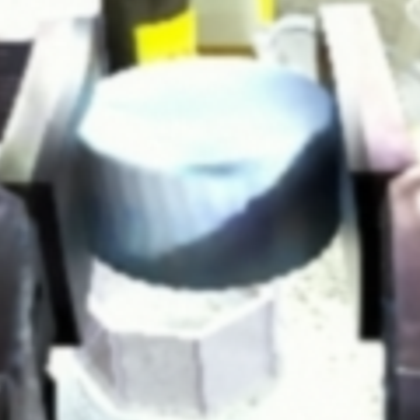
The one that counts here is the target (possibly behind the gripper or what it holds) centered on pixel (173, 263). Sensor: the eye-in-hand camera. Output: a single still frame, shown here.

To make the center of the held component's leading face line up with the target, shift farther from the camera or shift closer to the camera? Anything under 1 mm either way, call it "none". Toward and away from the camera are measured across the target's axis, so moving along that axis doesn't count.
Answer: none
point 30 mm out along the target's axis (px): [151, 42]

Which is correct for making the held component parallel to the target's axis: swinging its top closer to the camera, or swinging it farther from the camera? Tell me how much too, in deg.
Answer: 3 deg closer
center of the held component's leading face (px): [206, 211]
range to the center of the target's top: 12.2 cm

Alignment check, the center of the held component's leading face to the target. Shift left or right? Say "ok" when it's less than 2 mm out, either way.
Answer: left
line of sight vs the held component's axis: 59 deg
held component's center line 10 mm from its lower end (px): [201, 136]
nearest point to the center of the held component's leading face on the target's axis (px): [168, 215]
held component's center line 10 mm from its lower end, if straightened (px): [200, 138]
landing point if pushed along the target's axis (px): [211, 259]

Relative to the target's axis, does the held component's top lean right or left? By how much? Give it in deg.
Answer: 1 deg right
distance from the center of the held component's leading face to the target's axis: 4.8 mm
